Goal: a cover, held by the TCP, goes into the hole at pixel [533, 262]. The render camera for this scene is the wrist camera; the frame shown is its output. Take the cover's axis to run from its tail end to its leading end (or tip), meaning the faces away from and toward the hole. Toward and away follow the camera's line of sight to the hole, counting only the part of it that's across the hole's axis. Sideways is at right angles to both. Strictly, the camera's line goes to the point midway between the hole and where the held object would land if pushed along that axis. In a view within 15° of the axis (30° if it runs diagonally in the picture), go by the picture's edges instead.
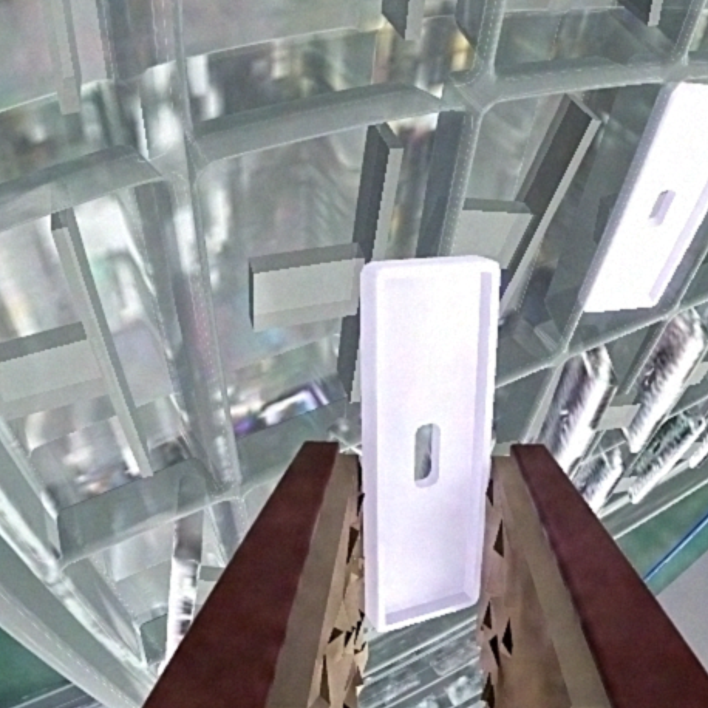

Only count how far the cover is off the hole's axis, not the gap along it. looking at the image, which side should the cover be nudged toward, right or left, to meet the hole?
right
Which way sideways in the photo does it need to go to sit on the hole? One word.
right
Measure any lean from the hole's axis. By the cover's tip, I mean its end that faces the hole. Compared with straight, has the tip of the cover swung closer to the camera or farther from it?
farther
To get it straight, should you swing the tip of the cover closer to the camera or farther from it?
closer
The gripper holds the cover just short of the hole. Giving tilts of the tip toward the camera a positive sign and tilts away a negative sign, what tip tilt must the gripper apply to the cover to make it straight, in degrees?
+29°
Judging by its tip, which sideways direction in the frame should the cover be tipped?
Right
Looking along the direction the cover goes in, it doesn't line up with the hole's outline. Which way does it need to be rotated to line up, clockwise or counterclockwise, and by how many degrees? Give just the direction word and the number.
counterclockwise 11
